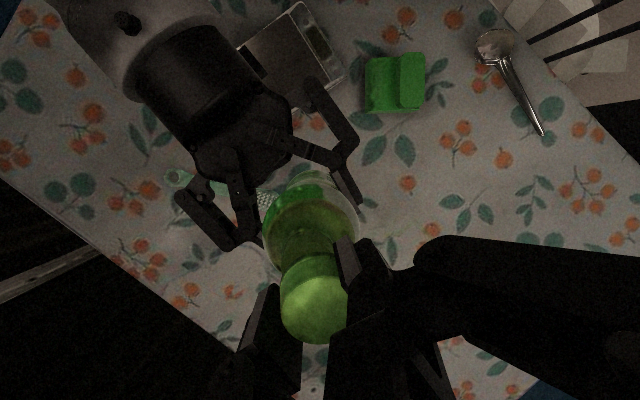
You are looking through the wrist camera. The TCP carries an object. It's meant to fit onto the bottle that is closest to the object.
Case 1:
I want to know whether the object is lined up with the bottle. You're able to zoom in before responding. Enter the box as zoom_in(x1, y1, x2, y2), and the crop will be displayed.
zoom_in(240, 190, 370, 320)
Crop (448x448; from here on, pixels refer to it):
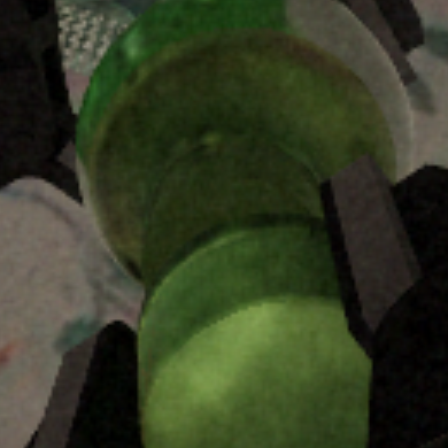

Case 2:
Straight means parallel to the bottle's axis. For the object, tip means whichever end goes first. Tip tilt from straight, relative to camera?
10° toward the camera.

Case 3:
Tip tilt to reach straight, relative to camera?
10° away from the camera.

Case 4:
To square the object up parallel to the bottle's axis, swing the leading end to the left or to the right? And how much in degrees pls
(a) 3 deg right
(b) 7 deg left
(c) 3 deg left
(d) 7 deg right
d

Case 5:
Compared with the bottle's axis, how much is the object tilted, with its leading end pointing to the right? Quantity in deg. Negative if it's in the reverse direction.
-7

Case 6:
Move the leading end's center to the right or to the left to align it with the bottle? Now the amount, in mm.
left, 4.5 mm

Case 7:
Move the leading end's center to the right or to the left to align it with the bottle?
left
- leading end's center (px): (269, 326)
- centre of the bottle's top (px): (235, 268)
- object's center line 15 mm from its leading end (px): (285, 412)
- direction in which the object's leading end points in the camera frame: [-0.12, -0.34, 0.93]
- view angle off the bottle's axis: 22 deg
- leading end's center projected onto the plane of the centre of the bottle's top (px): (269, 265)
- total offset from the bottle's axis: 4.6 mm
